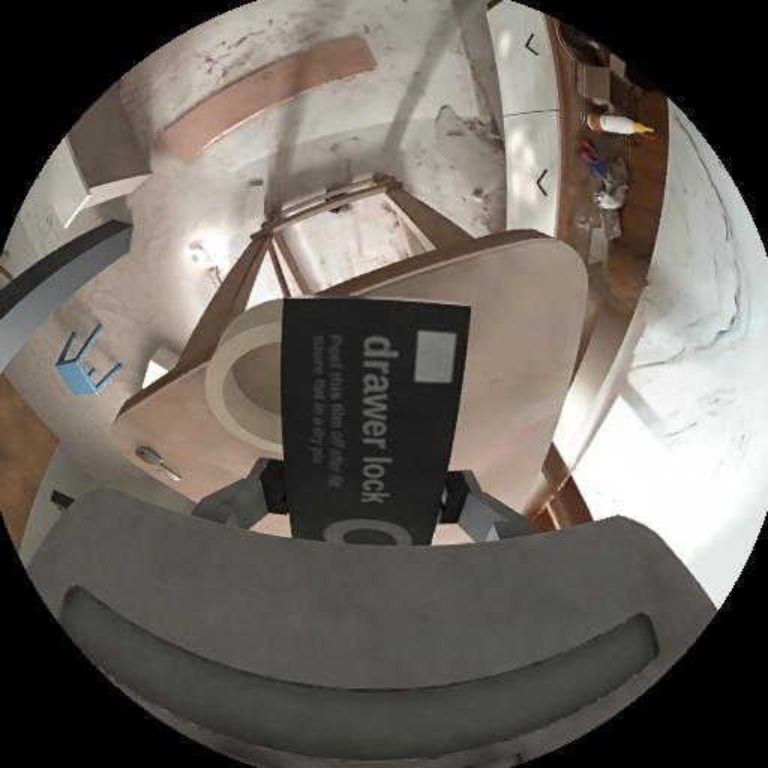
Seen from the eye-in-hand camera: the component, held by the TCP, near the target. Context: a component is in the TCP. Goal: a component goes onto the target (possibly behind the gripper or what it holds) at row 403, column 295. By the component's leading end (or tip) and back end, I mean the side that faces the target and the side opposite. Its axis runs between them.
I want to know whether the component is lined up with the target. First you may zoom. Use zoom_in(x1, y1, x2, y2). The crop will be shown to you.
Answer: zoom_in(140, 220, 580, 660)
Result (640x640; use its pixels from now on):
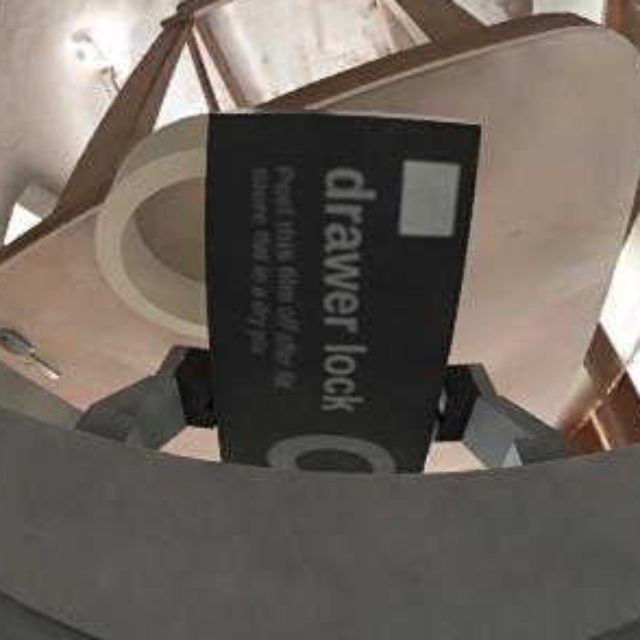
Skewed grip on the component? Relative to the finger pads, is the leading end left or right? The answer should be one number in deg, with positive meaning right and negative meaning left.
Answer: 0
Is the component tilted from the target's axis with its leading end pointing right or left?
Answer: right
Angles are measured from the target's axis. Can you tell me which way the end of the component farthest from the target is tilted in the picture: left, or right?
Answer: Left
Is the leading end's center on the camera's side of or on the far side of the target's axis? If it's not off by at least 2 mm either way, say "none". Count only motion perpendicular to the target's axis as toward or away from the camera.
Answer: far side
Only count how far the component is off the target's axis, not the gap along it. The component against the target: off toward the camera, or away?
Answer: away
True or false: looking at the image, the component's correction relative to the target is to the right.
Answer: False
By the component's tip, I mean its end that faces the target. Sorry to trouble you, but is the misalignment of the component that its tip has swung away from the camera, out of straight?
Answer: Yes
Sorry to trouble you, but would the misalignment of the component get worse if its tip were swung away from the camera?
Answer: Yes
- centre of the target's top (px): (226, 266)
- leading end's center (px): (320, 365)
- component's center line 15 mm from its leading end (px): (318, 399)
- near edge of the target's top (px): (212, 146)
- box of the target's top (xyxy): [95, 147, 360, 340]
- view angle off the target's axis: 48 degrees
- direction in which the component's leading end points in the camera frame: [-0.03, -0.35, 0.94]
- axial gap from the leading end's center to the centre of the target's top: 35 mm
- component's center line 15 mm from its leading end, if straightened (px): (327, 411)
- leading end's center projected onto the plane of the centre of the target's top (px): (308, 279)
